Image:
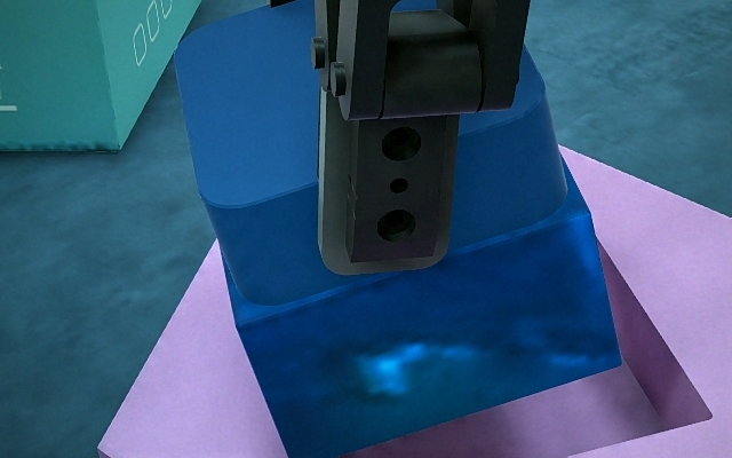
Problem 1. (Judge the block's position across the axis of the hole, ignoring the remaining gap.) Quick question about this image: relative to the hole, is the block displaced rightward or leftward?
It's displaced leftward.

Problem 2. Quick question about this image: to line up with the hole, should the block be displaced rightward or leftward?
It should be displaced rightward.

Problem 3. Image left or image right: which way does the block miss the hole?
Image left

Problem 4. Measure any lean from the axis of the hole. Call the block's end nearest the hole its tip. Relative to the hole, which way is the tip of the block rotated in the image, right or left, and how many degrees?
Right, 8 degrees

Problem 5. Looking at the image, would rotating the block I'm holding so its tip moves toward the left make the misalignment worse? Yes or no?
No

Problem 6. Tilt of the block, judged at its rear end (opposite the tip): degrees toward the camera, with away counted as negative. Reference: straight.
3°

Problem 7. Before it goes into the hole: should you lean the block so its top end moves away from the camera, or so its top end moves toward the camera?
away

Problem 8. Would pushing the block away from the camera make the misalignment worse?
Yes

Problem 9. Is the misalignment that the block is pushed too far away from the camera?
Yes

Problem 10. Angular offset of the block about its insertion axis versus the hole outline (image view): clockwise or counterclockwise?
clockwise
